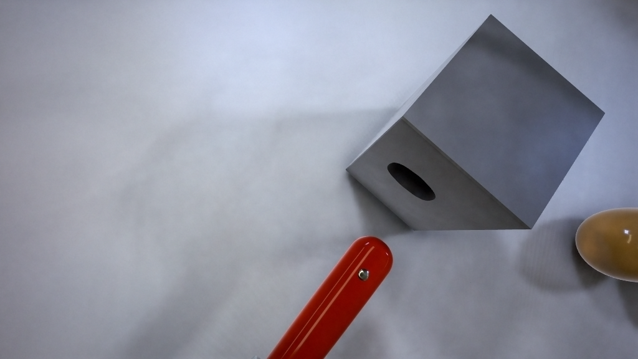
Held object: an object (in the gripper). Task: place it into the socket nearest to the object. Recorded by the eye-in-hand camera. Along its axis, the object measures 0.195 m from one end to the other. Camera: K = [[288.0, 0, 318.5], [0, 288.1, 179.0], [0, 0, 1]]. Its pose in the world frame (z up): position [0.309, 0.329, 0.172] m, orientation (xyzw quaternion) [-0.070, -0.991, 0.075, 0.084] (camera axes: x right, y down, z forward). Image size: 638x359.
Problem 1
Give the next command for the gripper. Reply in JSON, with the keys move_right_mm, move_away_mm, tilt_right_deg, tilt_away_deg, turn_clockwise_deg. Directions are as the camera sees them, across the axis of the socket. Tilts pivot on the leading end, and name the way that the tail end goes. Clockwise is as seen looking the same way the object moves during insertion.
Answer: {"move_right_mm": -6.4, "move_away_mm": -3.6, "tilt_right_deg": -1, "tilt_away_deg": 0, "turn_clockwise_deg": 0}
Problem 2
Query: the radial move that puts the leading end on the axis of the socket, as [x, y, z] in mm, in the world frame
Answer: [4.6, -5.5, 1.6]
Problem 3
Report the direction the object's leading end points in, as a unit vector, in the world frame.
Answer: [-0.76, -0.65, 0.01]
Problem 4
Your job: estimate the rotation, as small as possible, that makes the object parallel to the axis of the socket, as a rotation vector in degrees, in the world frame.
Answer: [0, 0, -1]
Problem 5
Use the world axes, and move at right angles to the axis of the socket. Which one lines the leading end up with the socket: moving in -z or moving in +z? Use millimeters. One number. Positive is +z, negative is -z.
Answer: 1.6
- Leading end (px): [382, 241]
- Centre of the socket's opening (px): [410, 182]
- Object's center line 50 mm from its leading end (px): [307, 340]
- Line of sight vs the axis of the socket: 66°
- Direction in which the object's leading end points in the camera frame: [0.64, -0.73, 0.22]
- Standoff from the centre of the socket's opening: 28.7 mm
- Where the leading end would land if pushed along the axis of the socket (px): [420, 192]
